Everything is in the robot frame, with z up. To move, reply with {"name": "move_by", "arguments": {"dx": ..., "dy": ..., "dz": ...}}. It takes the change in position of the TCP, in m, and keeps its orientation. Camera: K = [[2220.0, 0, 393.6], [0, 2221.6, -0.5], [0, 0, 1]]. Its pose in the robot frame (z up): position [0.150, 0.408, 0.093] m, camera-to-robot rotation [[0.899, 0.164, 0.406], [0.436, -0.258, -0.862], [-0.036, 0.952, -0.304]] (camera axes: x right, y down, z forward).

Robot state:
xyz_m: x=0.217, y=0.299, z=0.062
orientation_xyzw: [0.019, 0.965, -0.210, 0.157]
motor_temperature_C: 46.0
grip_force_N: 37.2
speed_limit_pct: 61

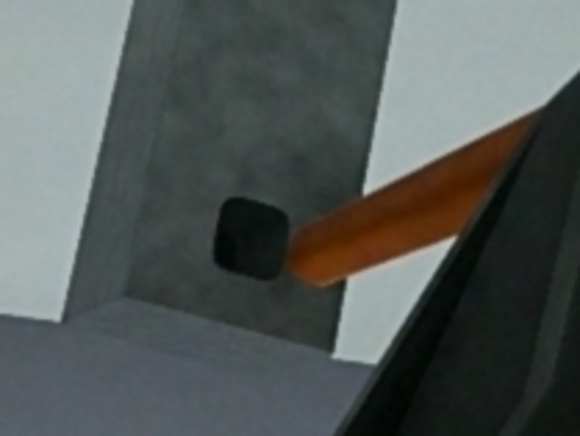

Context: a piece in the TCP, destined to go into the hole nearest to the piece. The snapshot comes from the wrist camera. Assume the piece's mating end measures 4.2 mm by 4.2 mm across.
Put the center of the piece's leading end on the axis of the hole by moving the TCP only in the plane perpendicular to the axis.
{"name": "move_by", "arguments": {"dx": -0.003, "dy": 0.000, "dz": -0.002}}
